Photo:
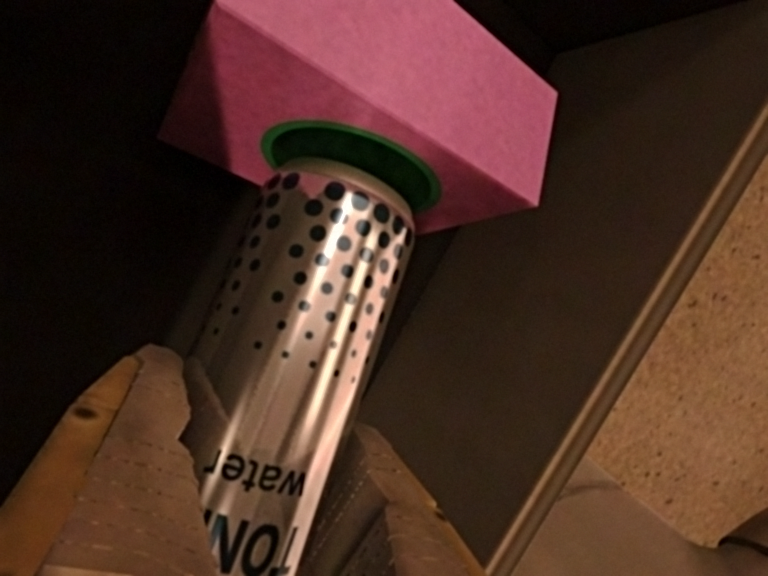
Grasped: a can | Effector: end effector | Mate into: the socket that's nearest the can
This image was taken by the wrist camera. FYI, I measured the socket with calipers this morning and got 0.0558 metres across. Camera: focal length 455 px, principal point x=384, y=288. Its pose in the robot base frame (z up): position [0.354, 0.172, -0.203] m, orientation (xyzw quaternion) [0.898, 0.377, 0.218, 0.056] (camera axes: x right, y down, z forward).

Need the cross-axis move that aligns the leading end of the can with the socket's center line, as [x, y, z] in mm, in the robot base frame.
[-0.3, -0.4, -0.6]
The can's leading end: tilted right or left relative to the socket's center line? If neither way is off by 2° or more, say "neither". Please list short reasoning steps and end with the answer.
Leading end at x=347, y=195
50 mm back along its center line: x=293, y=335
If it were straight, that would be at x=308, y=339
The difference has a component of 15.1 px left
At about 3.23 px/mm, that's 15.1 / 3.23 = 4.7 mm
Its tail end leans asin(4.7 / 50) = 5° that way, so its leading end points right
=> right
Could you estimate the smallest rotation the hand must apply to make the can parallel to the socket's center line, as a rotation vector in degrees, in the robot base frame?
[-2, 1, 5]
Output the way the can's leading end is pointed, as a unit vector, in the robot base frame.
[-0.30, 0.89, -0.35]
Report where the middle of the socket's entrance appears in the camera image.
x=351, y=176
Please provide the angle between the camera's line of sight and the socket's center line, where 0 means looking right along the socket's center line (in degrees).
65
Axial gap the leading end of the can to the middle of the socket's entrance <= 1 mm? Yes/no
no
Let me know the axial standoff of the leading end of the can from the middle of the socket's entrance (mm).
7.4
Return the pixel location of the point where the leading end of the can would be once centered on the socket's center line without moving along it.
x=345, y=195
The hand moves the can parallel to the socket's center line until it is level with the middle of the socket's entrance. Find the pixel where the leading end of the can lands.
x=353, y=176
